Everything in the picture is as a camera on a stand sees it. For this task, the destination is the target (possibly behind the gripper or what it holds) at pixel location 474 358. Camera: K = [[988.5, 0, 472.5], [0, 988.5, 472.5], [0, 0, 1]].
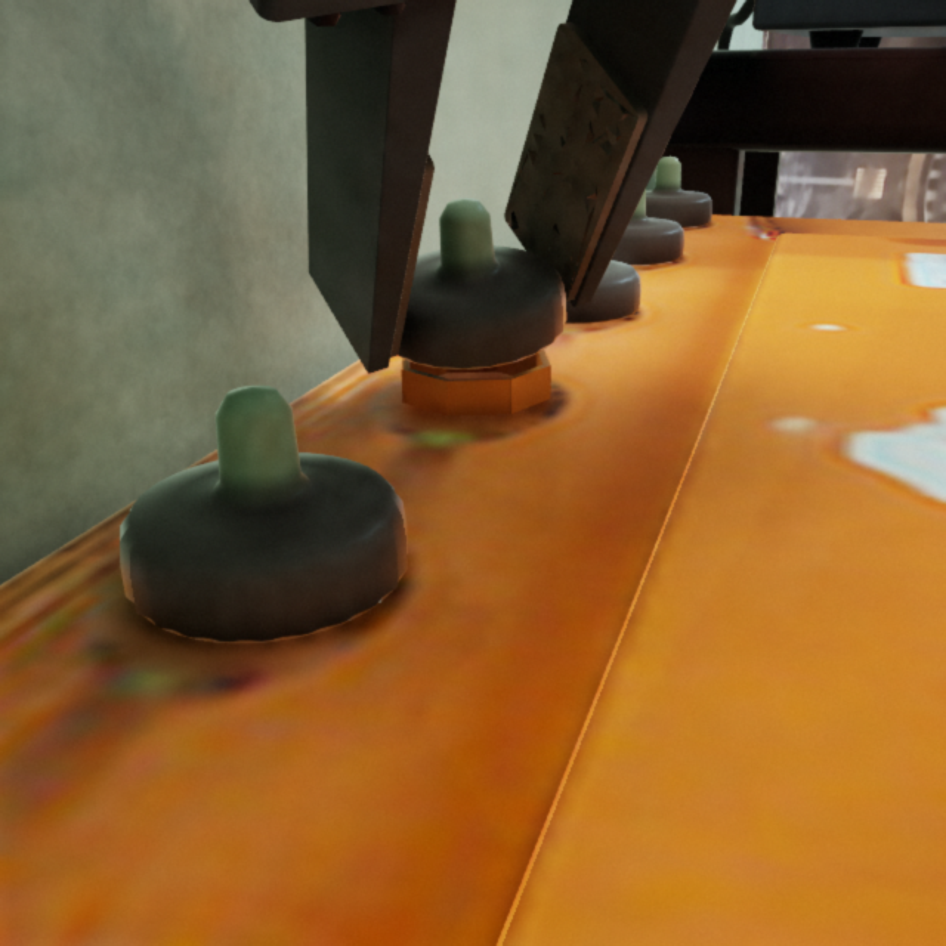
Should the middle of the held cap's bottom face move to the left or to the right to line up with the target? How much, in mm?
0 mm
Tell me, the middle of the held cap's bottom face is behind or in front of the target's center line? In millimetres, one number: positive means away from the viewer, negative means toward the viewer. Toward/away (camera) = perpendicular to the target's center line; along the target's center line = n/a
0
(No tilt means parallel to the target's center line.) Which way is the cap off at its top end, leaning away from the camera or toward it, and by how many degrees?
Toward the camera, 11.0°
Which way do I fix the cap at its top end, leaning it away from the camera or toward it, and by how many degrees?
Away from the camera, 11.0°
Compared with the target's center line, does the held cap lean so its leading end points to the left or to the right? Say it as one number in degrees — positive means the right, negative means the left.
3.1
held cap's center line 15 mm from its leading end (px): (467, 253)
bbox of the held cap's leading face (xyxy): [380, 290, 566, 372]
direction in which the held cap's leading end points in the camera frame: [0.07, 0.83, 0.55]
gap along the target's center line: 6 mm
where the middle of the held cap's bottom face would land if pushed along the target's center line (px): (473, 358)
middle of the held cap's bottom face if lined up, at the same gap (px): (474, 328)
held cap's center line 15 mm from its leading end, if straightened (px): (471, 249)
